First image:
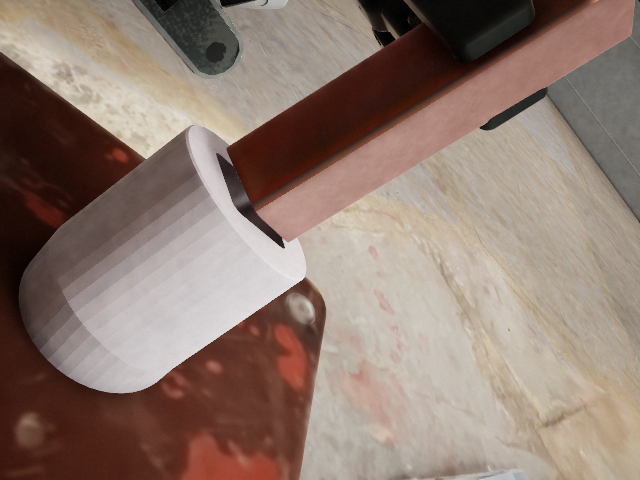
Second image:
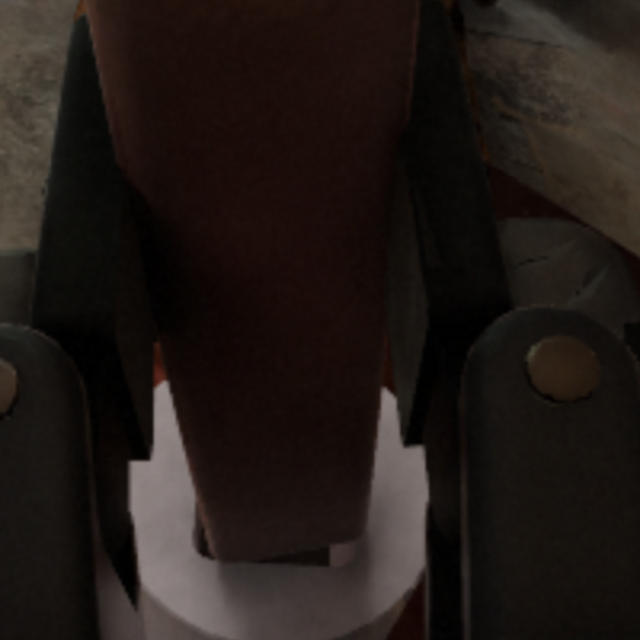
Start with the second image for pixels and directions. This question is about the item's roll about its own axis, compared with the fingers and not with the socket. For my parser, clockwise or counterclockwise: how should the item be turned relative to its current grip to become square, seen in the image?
clockwise
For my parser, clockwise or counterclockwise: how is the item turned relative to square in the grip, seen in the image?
counterclockwise
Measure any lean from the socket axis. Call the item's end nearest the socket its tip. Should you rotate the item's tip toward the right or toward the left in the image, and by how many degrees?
Toward the left, 6°
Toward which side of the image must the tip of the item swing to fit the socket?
Left
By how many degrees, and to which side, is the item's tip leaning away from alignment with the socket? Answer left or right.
6 degrees, right
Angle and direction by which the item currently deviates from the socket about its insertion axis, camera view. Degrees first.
13° counterclockwise
